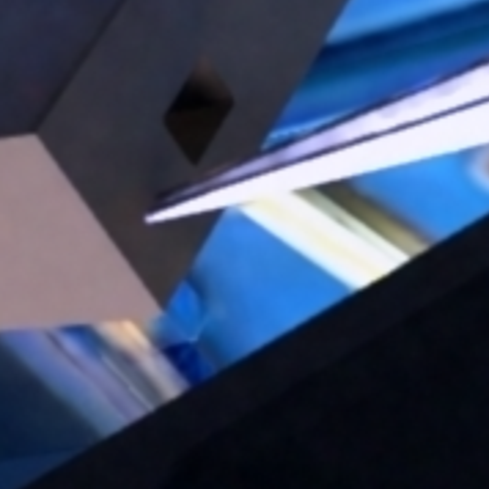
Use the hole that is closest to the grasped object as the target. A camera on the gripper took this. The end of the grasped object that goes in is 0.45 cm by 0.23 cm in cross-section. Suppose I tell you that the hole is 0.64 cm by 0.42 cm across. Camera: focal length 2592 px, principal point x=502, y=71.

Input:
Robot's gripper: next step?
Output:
Swing the grasped object's back end 9 degrees toward the bottom of the picture and 3 degrees to the far side, pivoting on its leading end. Shift the grasped object 6 mm toward the top of the picture and 6 mm to the far side. Then push it straight in.
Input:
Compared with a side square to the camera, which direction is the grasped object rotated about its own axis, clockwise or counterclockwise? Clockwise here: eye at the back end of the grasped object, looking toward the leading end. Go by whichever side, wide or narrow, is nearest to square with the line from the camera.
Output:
counterclockwise
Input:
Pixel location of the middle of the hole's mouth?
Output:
x=199, y=110
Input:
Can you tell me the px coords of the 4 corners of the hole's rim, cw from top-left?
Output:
x=204, y=51, x=236, y=100, x=194, y=169, x=160, y=120
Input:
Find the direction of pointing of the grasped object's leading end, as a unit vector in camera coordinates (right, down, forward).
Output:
[-0.78, 0.26, 0.57]
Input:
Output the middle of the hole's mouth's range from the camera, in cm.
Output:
16.4 cm
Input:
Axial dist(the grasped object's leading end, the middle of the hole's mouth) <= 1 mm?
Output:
yes
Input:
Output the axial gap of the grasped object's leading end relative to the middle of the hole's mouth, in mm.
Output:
0 mm
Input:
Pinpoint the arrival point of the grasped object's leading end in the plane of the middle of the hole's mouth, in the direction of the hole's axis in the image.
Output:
x=149, y=208
